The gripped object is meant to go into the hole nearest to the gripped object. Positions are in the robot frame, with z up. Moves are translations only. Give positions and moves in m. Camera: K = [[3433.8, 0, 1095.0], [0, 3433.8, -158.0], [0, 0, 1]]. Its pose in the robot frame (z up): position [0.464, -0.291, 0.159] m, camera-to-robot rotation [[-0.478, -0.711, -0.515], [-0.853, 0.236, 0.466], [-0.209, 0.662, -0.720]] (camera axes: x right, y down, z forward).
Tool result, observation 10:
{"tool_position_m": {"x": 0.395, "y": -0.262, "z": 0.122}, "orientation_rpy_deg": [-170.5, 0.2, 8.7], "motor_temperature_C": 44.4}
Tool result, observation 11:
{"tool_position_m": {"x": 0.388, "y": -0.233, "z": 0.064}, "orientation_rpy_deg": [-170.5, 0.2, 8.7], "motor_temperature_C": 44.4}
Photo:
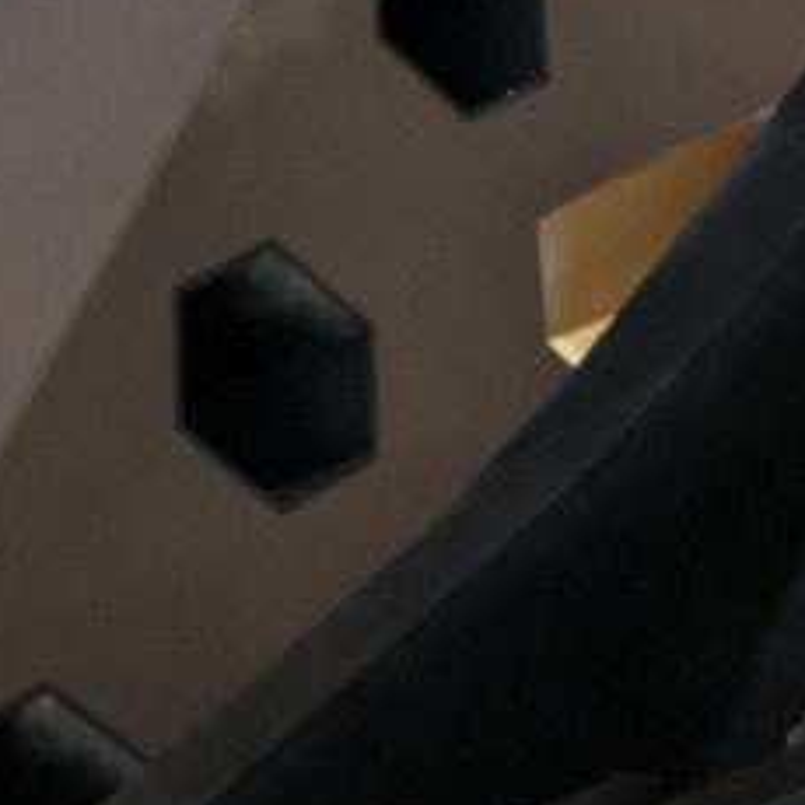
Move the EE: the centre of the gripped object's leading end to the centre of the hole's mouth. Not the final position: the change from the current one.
{"x": 0.001, "y": 0.018, "z": 0.001}
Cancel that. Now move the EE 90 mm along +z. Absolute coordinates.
{"x": 0.388, "y": -0.233, "z": 0.154}
